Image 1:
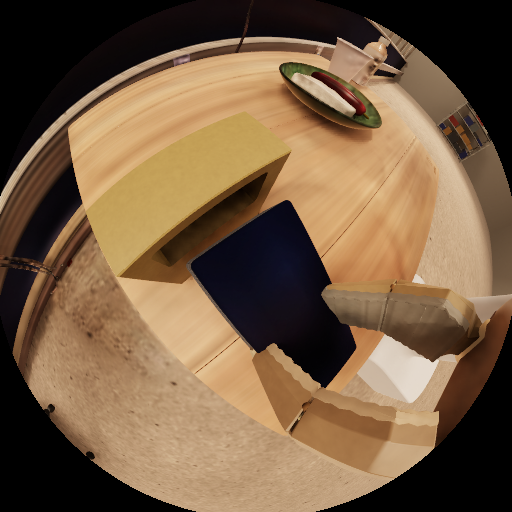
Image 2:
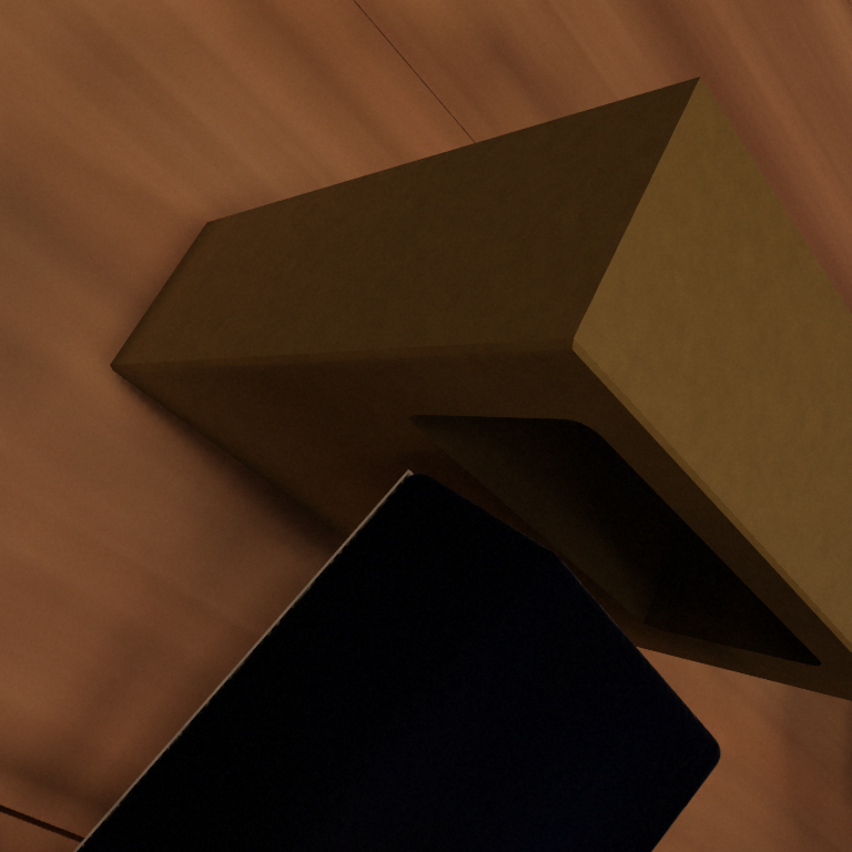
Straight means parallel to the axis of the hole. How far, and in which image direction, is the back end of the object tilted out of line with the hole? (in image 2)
15° to the left
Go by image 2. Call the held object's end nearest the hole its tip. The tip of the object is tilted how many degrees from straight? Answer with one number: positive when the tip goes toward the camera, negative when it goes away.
+7°
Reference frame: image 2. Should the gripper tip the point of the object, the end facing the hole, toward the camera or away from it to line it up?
Away from it
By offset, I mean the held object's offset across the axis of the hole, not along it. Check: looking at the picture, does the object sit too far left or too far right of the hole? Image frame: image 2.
Too far left
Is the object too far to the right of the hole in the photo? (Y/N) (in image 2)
N
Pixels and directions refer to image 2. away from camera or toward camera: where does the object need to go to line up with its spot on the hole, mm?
toward camera, 10.6 mm
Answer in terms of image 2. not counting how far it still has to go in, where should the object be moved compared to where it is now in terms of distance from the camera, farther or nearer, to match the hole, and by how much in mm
nearer, 10.6 mm
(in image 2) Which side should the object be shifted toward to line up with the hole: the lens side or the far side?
the lens side
